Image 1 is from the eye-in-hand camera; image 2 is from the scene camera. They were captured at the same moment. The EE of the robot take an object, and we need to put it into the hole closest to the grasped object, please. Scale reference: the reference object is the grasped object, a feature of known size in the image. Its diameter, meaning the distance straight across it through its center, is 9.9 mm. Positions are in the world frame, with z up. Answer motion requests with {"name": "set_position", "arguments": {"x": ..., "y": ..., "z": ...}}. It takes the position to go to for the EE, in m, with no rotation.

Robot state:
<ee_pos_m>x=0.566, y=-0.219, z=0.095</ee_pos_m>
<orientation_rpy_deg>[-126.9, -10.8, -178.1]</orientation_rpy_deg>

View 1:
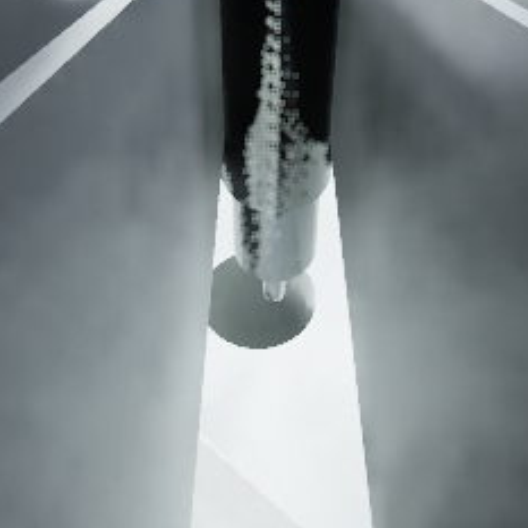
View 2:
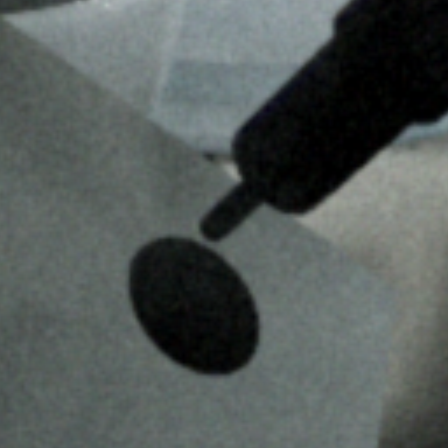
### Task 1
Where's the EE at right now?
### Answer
x=0.566, y=-0.219, z=0.095
